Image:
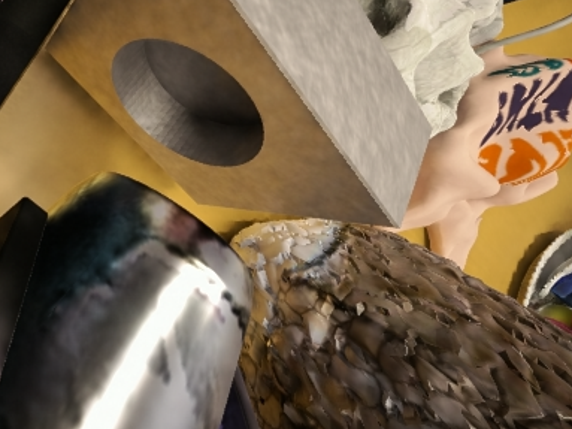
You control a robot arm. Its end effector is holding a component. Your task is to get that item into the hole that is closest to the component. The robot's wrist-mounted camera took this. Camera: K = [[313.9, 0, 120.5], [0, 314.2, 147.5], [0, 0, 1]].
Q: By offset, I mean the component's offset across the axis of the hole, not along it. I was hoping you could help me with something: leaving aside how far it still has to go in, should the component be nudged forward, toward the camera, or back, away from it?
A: back
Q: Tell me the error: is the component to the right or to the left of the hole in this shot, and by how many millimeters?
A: To the right, 19.9 millimeters
